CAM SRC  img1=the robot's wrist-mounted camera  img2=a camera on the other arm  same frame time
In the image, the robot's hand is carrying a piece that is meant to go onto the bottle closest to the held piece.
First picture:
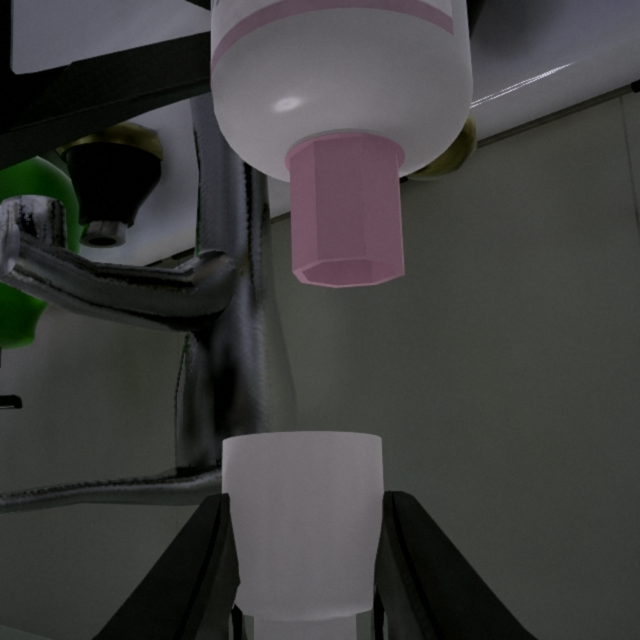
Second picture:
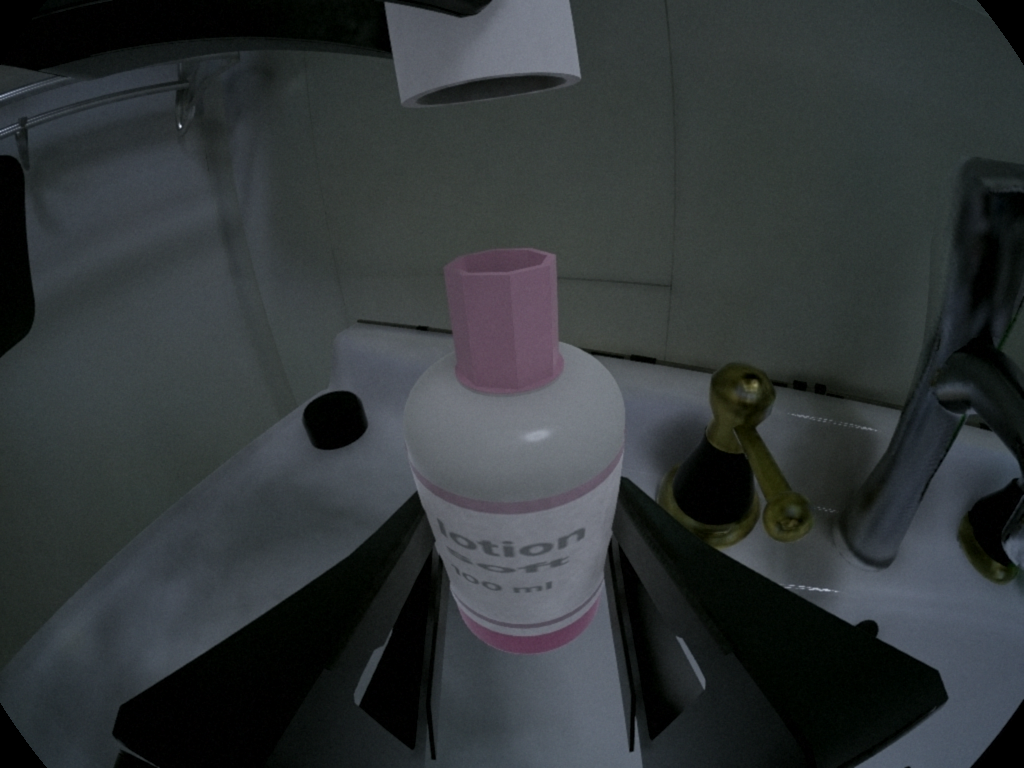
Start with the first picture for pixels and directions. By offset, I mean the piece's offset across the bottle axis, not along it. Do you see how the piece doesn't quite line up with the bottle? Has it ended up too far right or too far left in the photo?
It's ended up too far left.
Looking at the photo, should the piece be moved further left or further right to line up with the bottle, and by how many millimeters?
Further right, 8.3 mm
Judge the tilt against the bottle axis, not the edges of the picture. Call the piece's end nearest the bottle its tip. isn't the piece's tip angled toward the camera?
no
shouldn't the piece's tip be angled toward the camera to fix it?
yes
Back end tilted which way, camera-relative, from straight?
Toward the camera.
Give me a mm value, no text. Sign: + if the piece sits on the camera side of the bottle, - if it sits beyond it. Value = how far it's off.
2.0
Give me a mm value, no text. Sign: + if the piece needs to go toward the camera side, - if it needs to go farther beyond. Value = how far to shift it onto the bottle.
-2.0
